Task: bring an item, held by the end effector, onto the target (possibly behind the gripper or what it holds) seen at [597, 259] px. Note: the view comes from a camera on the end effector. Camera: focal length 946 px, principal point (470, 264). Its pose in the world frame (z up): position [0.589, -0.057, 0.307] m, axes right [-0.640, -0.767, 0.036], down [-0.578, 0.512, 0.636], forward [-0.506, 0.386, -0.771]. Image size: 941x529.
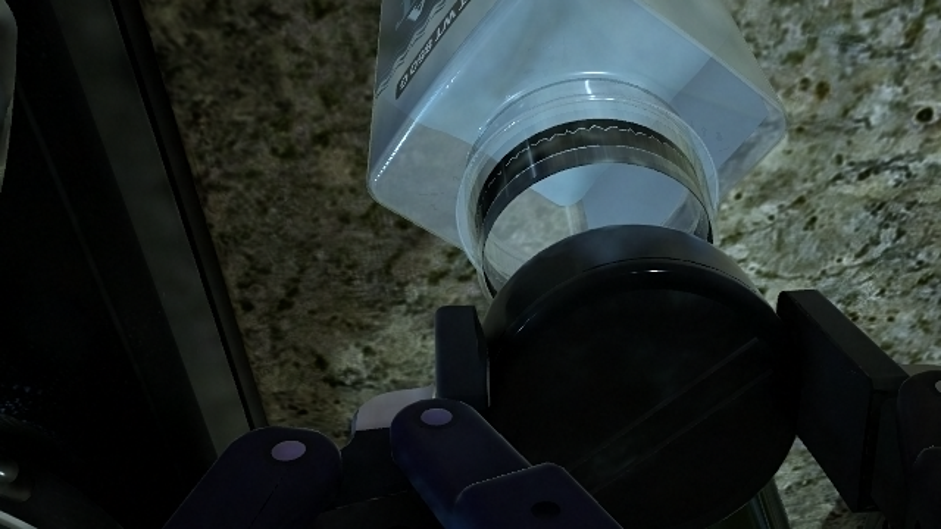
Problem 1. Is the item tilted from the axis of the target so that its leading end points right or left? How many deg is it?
Left, 4 deg
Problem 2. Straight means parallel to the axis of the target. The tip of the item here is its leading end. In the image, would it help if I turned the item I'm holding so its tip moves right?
Yes
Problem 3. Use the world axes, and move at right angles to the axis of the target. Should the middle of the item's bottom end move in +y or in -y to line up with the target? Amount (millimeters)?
-y, 2.3 mm
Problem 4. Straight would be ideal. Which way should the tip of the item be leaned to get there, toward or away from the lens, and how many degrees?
Toward the lens, 16°
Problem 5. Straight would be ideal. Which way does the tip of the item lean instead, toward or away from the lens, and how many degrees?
Away from the lens, 16°
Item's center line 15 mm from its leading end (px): (637, 403)
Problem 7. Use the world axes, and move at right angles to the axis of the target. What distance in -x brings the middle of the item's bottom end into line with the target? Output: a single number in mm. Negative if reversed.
-5.5
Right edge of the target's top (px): (720, 232)
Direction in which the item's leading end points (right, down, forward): [-0.04, -0.39, 0.92]
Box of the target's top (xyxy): [474, 155, 719, 347]
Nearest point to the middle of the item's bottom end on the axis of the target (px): (615, 338)
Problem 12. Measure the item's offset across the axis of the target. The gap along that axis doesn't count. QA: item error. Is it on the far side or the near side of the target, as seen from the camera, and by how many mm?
Far side, 6.0 mm
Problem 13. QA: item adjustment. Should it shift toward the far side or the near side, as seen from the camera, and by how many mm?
Near side, 6.0 mm
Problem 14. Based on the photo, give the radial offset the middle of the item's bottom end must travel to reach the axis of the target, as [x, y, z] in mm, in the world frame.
[5.5, -2.3, 0.0]
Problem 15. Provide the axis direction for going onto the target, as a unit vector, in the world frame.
[0.00, 0.00, -1.00]
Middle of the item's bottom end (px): (621, 360)
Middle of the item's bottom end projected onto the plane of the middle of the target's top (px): (603, 281)
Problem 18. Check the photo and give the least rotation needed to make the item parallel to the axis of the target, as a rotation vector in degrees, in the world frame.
[-11, -13, 0]
